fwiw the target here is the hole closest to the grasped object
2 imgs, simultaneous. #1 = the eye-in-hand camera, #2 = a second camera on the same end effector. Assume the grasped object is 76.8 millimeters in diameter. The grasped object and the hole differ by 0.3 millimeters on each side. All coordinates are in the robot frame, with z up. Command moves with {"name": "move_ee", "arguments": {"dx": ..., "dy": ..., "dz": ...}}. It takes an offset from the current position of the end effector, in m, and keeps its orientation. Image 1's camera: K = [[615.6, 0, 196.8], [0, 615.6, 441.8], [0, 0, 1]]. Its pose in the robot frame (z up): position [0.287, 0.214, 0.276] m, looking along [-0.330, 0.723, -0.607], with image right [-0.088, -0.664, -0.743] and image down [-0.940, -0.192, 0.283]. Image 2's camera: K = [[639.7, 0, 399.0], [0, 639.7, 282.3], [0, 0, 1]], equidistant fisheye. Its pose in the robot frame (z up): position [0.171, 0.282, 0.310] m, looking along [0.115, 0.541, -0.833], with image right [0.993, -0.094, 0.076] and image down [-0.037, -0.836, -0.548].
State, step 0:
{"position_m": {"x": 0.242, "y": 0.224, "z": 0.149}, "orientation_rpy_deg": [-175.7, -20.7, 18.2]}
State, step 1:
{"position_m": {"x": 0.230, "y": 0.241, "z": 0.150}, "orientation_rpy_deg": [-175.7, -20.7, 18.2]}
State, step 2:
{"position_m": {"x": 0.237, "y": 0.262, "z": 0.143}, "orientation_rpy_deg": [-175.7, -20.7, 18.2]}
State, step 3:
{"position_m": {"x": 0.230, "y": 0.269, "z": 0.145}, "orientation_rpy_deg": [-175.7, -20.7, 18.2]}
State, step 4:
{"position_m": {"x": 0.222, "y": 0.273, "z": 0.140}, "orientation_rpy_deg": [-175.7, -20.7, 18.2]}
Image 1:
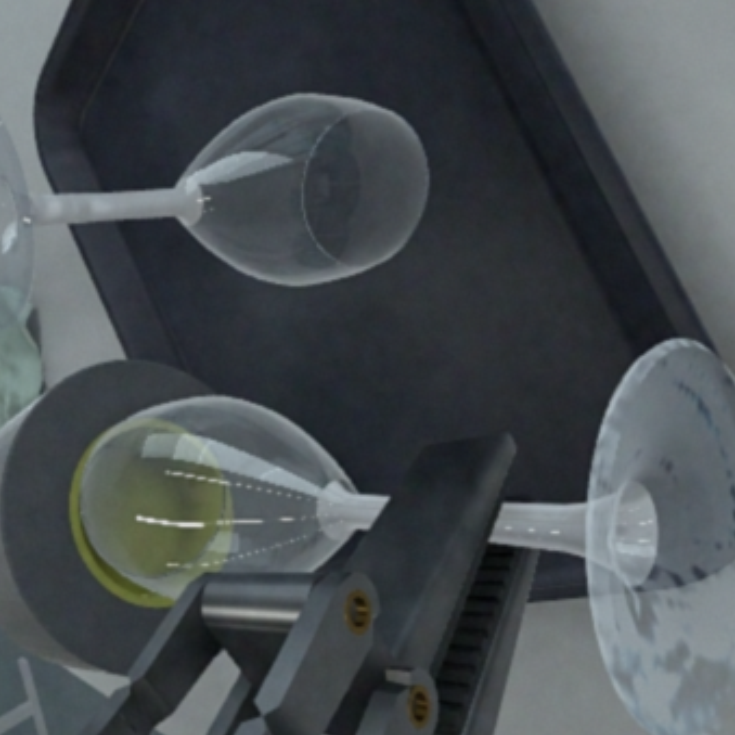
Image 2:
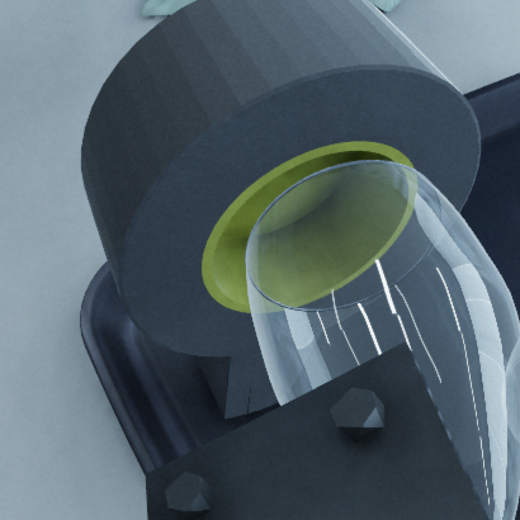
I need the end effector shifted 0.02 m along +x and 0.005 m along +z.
{"name": "move_ee", "arguments": {"dx": 0.020, "dy": 0.000, "dz": 0.005}}
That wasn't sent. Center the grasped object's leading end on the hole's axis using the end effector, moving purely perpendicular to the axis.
{"name": "move_ee", "arguments": {"dx": -0.006, "dy": -0.003, "dz": -0.005}}
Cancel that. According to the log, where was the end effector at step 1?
{"x": 0.230, "y": 0.241, "z": 0.150}
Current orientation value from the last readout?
[-175.7, -20.7, 18.2]
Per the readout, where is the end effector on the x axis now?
0.222 m
